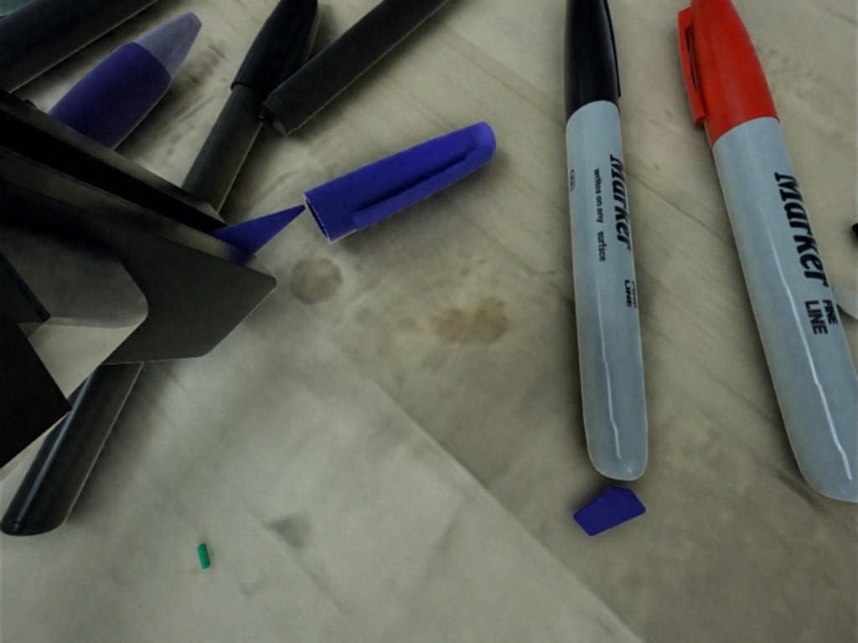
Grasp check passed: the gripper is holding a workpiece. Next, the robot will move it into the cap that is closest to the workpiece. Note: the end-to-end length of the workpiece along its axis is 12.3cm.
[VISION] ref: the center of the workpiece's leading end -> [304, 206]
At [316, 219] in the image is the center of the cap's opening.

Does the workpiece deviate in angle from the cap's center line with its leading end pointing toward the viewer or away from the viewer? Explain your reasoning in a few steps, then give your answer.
If it were straight, the workpiece would be seen about 85° from end-on
It's seen about 73° from end-on
Its rear end leans 85 - 73 = 12° toward the viewer, so its leading end points away from the viewer
So: Away
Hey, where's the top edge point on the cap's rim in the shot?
[305, 198]
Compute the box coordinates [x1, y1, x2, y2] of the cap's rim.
[305, 198, 327, 238]
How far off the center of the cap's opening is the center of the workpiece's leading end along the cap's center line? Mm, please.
1.1 mm
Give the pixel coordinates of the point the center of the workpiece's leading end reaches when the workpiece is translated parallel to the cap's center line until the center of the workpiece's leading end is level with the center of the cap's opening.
[309, 204]
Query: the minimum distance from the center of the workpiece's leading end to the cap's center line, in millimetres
3.6
